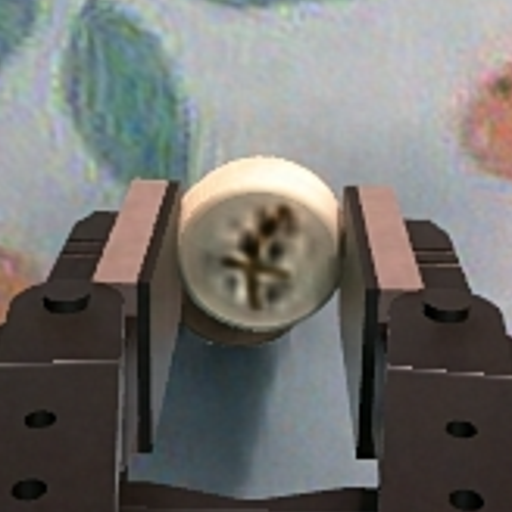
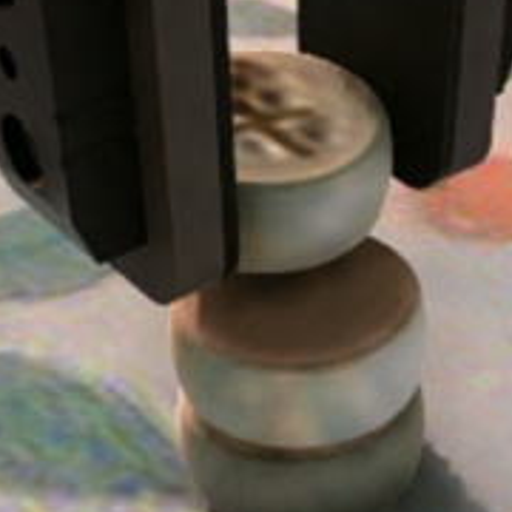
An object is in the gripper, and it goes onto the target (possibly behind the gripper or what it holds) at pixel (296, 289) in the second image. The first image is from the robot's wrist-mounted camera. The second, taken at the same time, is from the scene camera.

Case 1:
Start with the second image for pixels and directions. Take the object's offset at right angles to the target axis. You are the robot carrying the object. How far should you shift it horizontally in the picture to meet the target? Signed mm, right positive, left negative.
+3.0 mm

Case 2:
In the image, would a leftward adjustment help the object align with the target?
No

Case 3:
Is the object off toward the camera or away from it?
away

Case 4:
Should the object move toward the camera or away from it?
toward

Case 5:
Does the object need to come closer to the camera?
Yes.

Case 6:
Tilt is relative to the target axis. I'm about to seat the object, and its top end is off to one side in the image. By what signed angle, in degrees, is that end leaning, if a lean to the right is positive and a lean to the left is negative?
4°

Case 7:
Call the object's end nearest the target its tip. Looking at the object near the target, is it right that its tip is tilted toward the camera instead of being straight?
No
